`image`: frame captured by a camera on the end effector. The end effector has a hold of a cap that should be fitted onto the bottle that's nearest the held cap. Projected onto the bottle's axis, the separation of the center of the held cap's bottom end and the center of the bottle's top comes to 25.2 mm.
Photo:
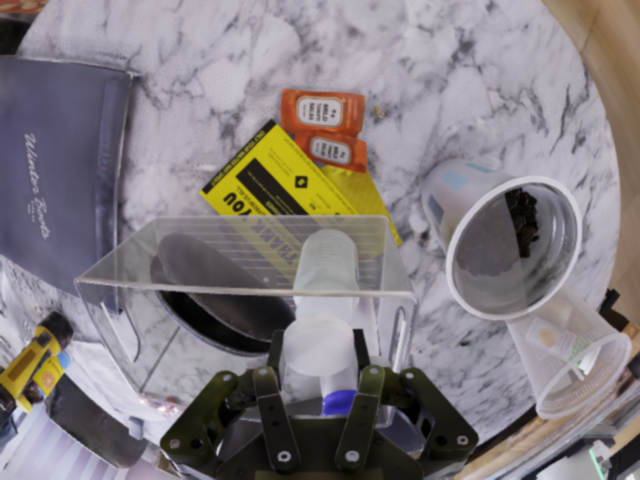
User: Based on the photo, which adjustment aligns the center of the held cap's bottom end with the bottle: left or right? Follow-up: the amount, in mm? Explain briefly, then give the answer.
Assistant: Leading end at [318, 341], bottle at [323, 316]
Gap along the axis ≈ 25.2 mm
Pushed straight on, it lands at [321, 316]
Its miss has a component of 2.6 px left
Scale that way ≈ 1.41 px/mm
Offset = 2.6 / 1.41 = 1.8 mm
Answer: Right, 1.8 mm
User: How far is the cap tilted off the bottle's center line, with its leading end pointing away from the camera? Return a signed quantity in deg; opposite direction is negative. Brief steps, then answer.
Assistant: If it were straight, the cap would be seen about 45° from end-on
It's seen about 44° from end-on
Its back end leans 45 - 44 = 1° toward the camera, so its leading end points away from the camera
Answer: 1
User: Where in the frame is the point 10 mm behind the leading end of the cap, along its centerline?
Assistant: [319, 352]
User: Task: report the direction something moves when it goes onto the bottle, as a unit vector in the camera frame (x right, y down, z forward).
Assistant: [0.07, -0.43, 0.90]
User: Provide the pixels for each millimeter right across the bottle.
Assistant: 1.4
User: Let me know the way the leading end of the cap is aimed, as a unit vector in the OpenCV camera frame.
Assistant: [-0.02, -0.42, 0.91]
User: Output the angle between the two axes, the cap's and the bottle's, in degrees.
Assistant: 5°
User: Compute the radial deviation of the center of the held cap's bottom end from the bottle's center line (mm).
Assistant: 1.9 mm
